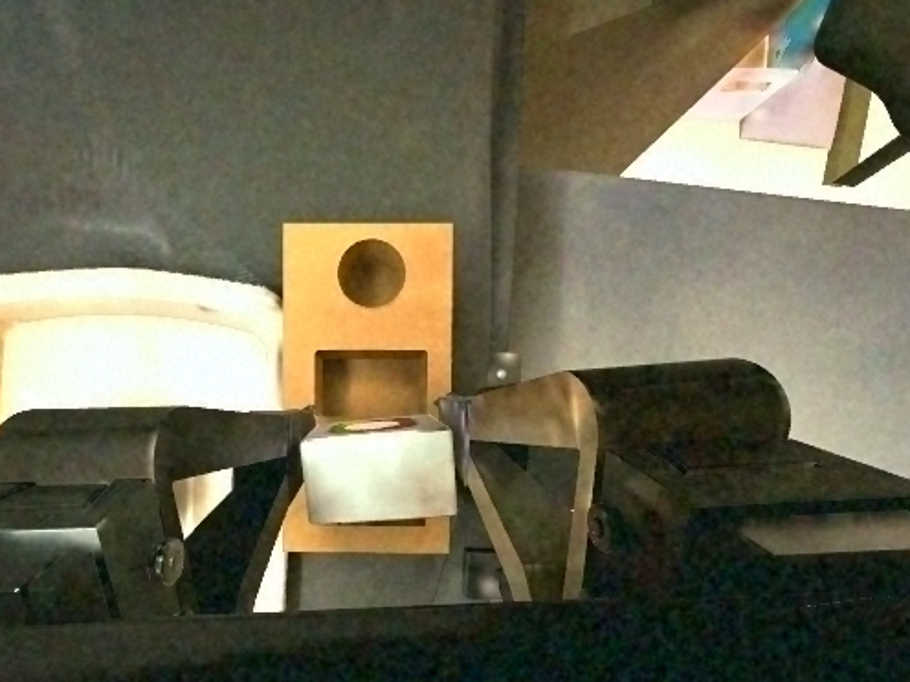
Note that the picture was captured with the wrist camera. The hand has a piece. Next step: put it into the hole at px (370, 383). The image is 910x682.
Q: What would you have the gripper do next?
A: Tilt the piece's back end 6 degrees up in the image, pivoting on its leading end. Roll it 5 degrees clockwise, as seen from its back end. Move the piece 1.8 mm left and 22.7 mm up in the image. Then guide it straight in.
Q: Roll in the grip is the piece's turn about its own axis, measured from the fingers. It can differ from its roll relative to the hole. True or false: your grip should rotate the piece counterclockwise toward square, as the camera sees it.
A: False
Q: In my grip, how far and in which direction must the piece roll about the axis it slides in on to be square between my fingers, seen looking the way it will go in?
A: 2° clockwise
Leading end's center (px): (376, 449)
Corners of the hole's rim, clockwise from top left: (314, 349), (427, 350), (426, 418), (314, 417)
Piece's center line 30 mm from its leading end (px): (376, 472)
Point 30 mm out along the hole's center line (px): (371, 375)
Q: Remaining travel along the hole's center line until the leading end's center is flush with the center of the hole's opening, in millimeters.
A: Can't tell exactly from nearly end-on: probably 5 to 20 mm. A look from the side would settle it.
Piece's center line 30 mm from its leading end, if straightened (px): (378, 460)
